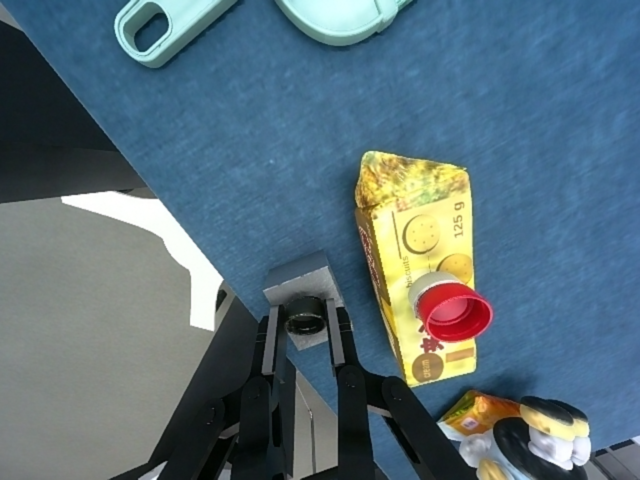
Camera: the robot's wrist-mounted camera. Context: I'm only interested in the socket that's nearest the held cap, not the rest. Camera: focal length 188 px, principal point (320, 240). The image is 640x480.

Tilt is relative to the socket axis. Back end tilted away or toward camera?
away
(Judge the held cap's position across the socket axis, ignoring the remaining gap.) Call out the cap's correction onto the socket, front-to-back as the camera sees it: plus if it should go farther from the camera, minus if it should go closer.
+9 mm
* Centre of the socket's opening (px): (307, 312)
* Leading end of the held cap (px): (305, 308)
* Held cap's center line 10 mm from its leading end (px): (305, 322)
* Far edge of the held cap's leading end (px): (305, 318)
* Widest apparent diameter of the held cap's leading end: 40 px
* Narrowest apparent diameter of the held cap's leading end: 22 px
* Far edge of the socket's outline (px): (308, 327)
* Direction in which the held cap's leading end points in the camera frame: [-0.08, -0.63, 0.77]
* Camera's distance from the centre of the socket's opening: 14.5 cm
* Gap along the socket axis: 6 mm
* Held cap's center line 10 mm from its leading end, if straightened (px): (305, 319)
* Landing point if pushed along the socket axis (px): (304, 302)
